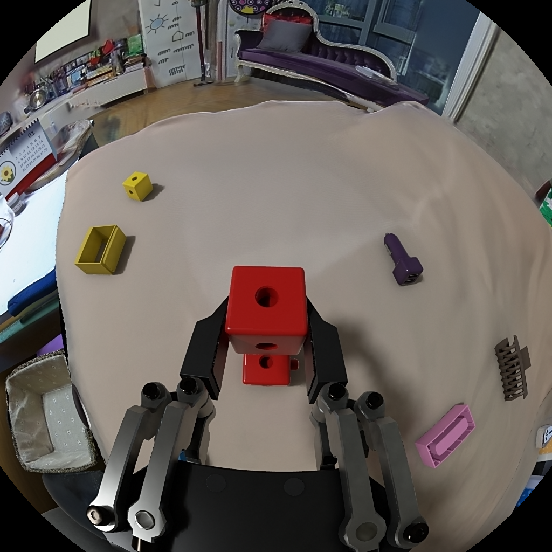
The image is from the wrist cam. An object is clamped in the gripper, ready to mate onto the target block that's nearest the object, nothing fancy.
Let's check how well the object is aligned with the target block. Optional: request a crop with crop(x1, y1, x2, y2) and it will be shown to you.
crop(180, 260, 340, 420)
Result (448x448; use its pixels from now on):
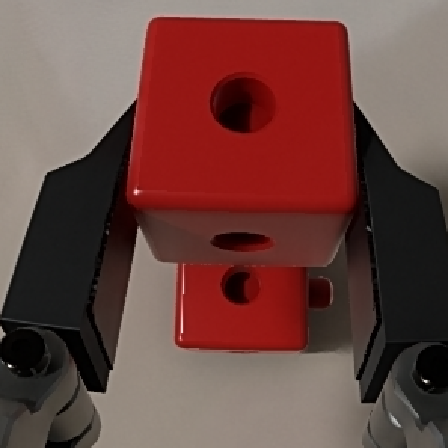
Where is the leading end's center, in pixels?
(244, 186)
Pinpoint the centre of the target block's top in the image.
(244, 220)
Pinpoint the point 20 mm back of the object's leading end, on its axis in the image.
(244, 143)
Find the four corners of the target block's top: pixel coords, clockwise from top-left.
(189, 102), (305, 105), (307, 348), (176, 345)
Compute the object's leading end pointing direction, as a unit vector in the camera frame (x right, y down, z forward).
[-0.03, 0.57, 0.82]
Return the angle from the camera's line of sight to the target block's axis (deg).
13°
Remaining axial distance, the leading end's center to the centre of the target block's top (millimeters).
Hard to tell from nearly end-on: roughly 33 to 52 mm. A look from the side would settle it.
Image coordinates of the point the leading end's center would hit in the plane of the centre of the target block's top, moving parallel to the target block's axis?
(244, 231)
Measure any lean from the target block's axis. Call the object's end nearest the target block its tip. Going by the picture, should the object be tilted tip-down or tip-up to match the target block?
tip-up
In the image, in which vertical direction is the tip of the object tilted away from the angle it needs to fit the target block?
Down
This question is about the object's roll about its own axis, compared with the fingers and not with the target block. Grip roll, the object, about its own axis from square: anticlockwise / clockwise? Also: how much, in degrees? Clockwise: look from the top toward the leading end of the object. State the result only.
anticlockwise, 1°
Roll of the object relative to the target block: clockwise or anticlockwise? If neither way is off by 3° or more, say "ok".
ok
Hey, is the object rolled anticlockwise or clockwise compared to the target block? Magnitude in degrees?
0°
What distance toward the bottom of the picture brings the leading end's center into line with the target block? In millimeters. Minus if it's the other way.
-3.1
